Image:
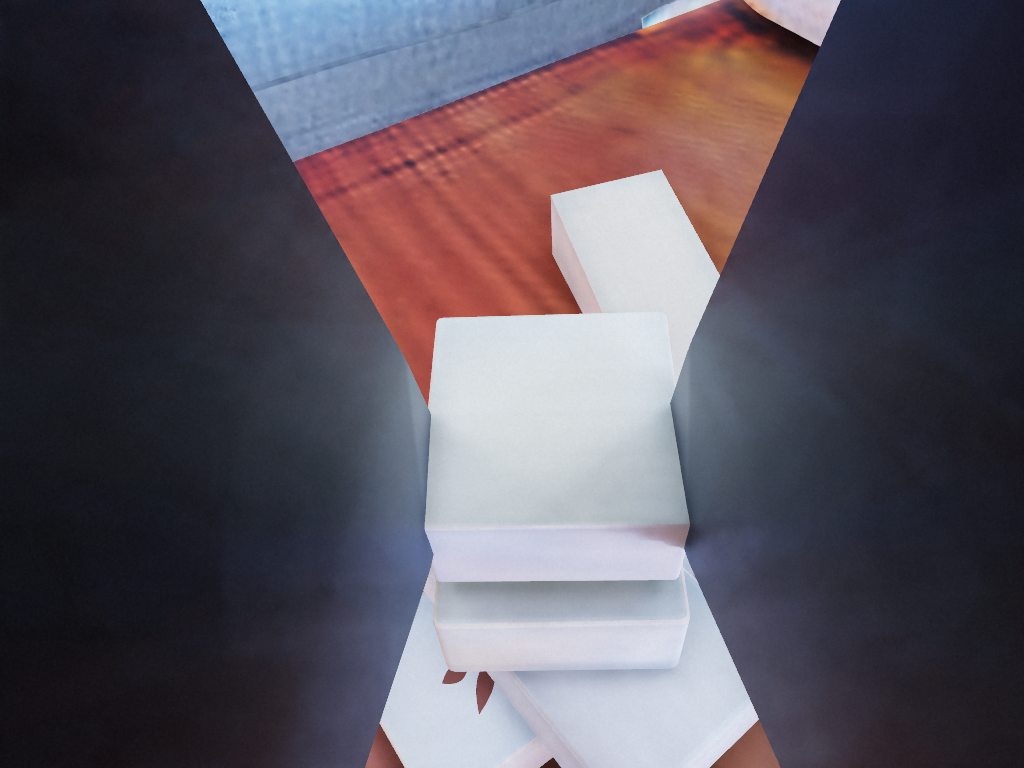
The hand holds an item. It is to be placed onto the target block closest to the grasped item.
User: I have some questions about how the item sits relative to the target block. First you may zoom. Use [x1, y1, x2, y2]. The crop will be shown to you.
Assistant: [370, 320, 780, 730]
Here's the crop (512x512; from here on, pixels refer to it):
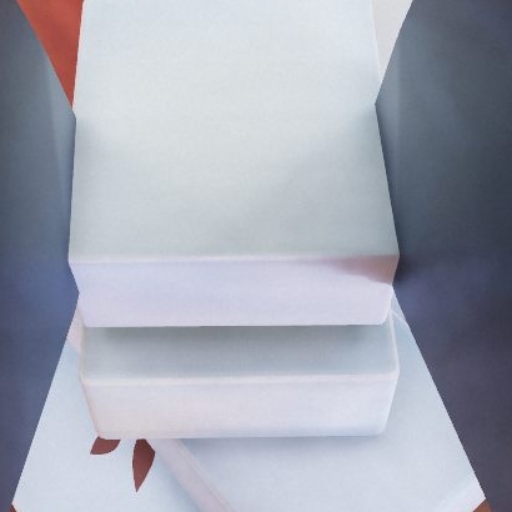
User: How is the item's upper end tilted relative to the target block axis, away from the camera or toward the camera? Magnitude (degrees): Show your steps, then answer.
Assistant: If it were straight, the item would be seen about 34° from end-on
It's seen about 30° from end-on
Its upper end leans 34 - 30 = 4° toward the camera, so its bottom points away from the camera
=> 4 deg toward
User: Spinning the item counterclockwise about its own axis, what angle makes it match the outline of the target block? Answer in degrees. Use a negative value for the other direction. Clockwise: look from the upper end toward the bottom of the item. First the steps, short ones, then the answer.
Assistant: Across its bottom, its midline runs from (91, 194) to (371, 189)
Matched to the target block, that would run from (91, 196) to (370, 186)
So it's rolled about 1° clockwise
=> 1
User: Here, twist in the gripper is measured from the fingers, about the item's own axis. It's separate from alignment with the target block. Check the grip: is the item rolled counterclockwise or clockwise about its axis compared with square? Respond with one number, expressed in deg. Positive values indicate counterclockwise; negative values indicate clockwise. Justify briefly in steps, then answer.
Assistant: Across its bottom, its midline runs from (91, 194) to (371, 189)
Square in the fingers, that would run from (91, 197) to (370, 185)
So it's rolled about 2° clockwise
=> -2
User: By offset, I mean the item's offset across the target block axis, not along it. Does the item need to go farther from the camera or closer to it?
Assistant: Closer to the camera, by 4.0 mm.
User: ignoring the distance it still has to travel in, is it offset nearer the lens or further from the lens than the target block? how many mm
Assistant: further from the lens, 4.0 mm
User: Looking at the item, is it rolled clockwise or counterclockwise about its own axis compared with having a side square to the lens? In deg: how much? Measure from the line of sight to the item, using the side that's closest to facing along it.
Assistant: 1 deg clockwise
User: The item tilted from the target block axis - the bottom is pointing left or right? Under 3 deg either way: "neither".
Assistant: neither
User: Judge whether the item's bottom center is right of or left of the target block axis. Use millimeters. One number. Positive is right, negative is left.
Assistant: -0.1
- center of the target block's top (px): (232, 242)
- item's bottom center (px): (230, 191)
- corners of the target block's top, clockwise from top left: (93, 132), (364, 121), (404, 377), (75, 386)
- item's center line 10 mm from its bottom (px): (228, 139)
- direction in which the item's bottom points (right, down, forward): [0.06, 0.59, 0.80]
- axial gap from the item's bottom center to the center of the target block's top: 3.5 mm
